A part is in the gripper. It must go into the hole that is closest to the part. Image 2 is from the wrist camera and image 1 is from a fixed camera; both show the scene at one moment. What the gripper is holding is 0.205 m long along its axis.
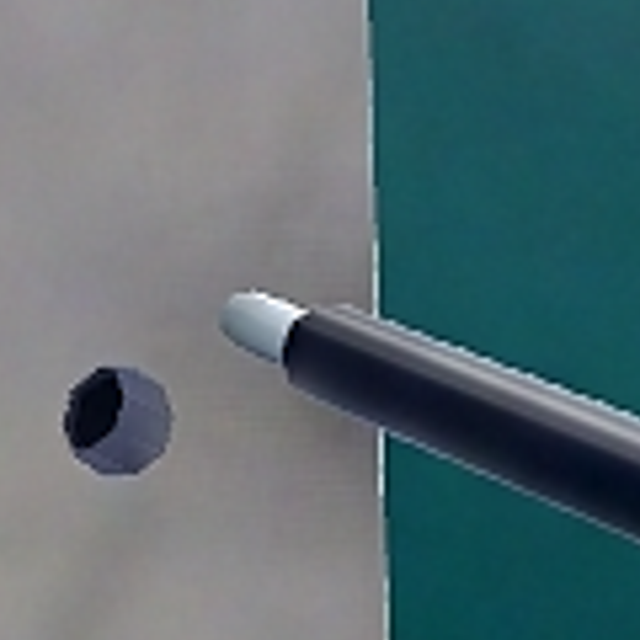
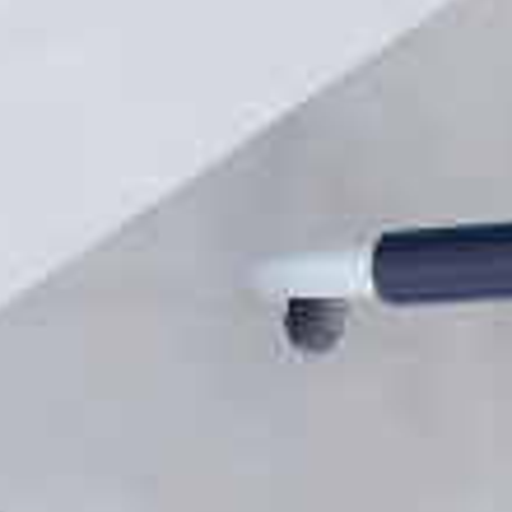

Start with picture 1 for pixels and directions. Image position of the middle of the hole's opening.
(118, 421)
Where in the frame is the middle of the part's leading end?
(245, 318)
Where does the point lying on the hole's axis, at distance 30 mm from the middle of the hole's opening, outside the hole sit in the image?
(248, 482)
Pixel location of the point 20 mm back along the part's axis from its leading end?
(418, 390)
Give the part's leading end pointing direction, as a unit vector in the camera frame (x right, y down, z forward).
[-0.26, -0.07, 0.96]
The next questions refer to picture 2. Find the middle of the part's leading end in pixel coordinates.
(267, 277)
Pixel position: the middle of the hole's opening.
(317, 313)
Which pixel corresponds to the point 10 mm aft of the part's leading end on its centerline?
(398, 268)
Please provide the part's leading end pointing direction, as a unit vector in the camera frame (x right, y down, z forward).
[-0.70, 0.04, 0.72]
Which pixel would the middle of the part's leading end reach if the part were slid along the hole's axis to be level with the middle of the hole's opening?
(235, 270)
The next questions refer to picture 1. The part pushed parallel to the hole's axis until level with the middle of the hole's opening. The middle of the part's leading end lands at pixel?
(234, 314)
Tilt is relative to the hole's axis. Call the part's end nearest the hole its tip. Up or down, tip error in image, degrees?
Up 5°
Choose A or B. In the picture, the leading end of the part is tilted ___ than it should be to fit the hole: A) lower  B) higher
B
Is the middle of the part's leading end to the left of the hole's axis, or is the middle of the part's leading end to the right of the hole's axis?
right
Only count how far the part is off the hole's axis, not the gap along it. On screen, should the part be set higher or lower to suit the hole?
lower
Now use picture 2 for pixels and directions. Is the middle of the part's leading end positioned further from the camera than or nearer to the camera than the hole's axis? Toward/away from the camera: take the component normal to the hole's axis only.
nearer
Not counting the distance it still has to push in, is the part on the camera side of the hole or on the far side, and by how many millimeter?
On the camera side, 6.7 mm.
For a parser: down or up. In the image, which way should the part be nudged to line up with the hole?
down
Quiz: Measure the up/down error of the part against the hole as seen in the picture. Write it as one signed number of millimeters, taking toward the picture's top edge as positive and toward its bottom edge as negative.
+1.4 mm
